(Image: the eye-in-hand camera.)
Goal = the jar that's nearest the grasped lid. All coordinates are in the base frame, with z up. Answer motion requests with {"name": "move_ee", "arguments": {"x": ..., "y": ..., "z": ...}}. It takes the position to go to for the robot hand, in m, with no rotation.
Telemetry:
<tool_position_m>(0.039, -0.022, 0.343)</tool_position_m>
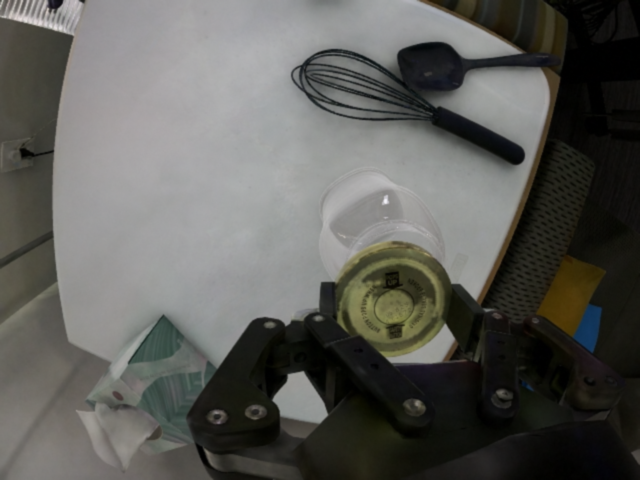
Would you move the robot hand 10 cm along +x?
{"name": "move_ee", "arguments": {"x": 0.139, "y": -0.022, "z": 0.343}}

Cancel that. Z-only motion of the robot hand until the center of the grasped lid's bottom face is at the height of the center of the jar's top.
{"name": "move_ee", "arguments": {"x": 0.039, "y": -0.022, "z": 0.337}}
